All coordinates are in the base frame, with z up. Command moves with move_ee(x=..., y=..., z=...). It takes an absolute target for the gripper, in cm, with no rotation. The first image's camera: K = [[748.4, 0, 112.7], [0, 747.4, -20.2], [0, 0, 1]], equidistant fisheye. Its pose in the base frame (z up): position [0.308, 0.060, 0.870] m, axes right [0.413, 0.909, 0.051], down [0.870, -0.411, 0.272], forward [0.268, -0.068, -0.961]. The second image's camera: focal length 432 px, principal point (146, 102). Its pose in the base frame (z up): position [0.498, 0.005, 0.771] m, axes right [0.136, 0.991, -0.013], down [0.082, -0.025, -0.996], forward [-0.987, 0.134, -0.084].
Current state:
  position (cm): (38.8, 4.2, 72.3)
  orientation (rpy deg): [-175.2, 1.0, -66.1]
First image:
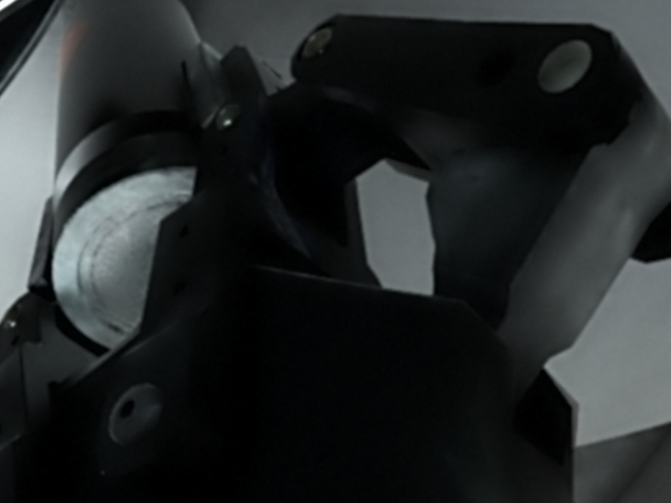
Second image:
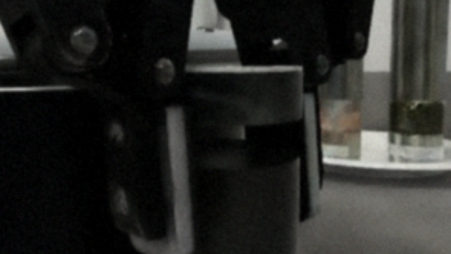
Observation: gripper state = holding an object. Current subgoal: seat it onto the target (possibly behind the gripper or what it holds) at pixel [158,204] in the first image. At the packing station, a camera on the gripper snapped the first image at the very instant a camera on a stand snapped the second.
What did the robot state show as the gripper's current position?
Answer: (38.8, 4.2, 72.3)
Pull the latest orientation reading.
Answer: [-175.2, 1.0, -66.1]
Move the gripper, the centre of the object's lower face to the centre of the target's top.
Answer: move_ee(x=38.8, y=4.2, z=71.3)
